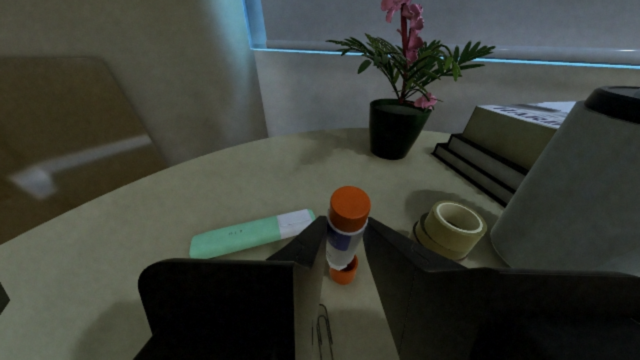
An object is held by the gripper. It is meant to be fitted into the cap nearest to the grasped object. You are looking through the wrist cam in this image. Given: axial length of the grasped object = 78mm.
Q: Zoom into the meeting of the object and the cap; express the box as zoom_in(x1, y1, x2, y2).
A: zoom_in(290, 190, 400, 300)
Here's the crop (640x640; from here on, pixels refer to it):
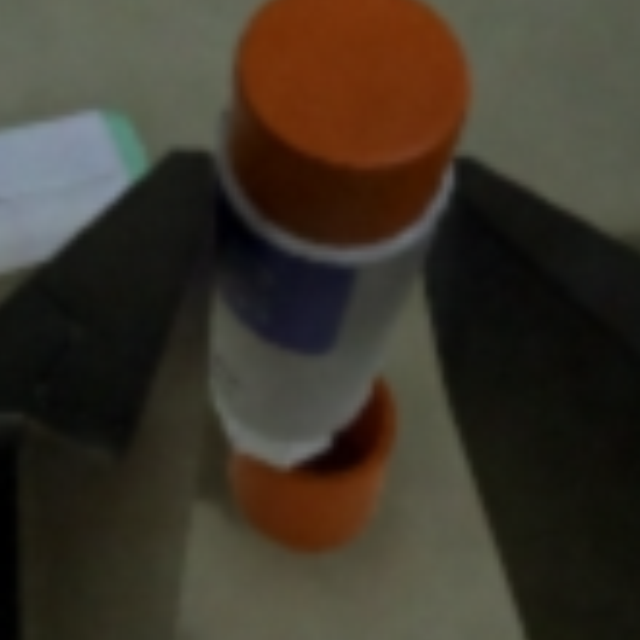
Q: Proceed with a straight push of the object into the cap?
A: No. Swing the object's upper end 13° away from the camera, pivoting on its lower end. Shift the object 5.1 mm right and 2.5 mm away from the camera. Then guide it straight in.
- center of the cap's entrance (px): x=316, y=408
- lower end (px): x=278, y=399
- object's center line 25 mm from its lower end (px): x=294, y=326
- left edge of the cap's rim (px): x=248, y=392
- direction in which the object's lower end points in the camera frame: [0.00, 0.65, 0.76]
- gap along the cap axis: 3.9 mm
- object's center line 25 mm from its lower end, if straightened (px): x=295, y=282
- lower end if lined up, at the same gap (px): x=319, y=391
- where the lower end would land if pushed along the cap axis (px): x=275, y=416
